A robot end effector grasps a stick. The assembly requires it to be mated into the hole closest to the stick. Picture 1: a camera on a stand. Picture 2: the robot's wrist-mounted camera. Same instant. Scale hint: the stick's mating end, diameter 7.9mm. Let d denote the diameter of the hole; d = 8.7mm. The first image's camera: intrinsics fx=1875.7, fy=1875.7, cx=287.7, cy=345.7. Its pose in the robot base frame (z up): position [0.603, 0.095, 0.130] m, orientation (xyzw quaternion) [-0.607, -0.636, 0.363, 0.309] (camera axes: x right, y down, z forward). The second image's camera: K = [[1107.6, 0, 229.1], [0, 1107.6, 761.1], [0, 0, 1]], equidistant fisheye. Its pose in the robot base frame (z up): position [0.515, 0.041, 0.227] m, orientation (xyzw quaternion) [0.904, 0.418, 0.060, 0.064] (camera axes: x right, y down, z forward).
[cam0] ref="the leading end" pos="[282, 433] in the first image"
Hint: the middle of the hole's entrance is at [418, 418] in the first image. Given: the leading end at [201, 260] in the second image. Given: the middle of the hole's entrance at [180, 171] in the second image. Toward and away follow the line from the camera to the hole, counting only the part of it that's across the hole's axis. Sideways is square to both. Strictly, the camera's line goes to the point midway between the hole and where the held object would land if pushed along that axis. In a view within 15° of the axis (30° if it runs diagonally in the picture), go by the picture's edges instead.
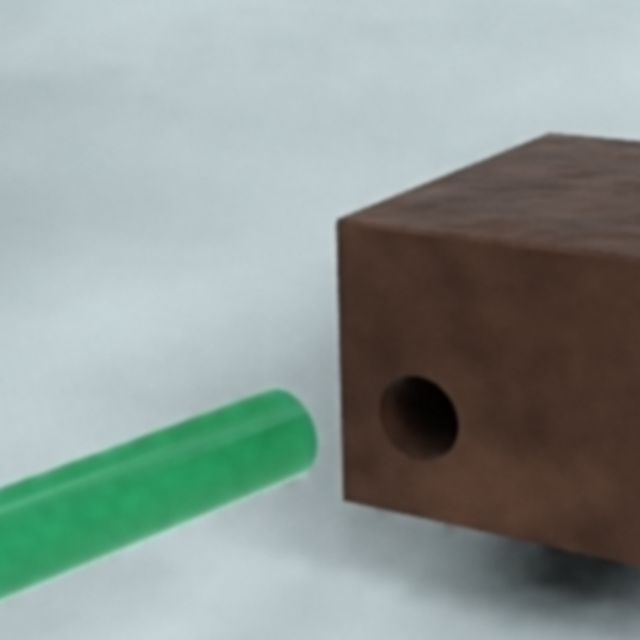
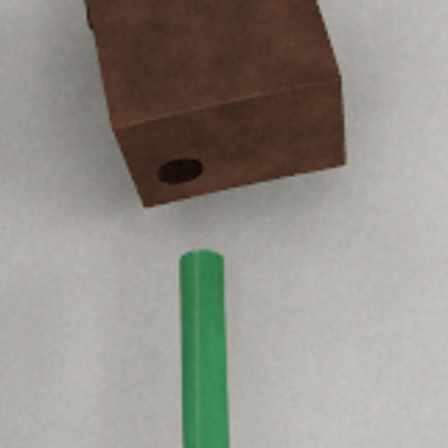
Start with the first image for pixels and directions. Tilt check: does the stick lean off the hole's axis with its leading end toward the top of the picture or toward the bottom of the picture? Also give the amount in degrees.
down, 6°
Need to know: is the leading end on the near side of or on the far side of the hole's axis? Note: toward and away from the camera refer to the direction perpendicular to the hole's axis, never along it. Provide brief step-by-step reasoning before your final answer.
The first image: leading end at [282, 433], hole at [418, 418]
The second image: leading end at [201, 260], hole at [180, 171]
Let g be the gap along the axis, d the offset away from the first image's camera, and s the offset downward in the first image
s ≈ -4.9 mm
In the first image it looks 10.4 mm out along the axis: 0.58 g + 0.81 d + 0.02 s = 10.4
In the second image it looks 16.3 mm out along the axis: 0.83 g + 0.34 d + 0.44 s = 16.3
Solving: g = 24.0 mm, d = -4.2 mm
Final answer: near side
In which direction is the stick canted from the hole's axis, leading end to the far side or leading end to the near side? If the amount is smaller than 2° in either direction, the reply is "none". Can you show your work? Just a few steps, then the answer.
If it were straight, the stick would be seen about 39° from end-on
It's seen about 47° from end-on
Its back end leans 47 - 39 = 8° to the far side, so its leading end points to the near side
Final answer: near side
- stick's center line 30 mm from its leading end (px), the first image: [5, 542]
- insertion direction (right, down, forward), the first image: [0.55, -0.27, 0.79]
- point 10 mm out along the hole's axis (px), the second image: [189, 214]
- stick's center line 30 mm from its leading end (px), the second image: [206, 418]
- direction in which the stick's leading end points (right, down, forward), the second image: [-0.03, -1.00, 0.05]
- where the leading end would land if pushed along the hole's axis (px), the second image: [178, 152]
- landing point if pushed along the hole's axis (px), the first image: [424, 355]
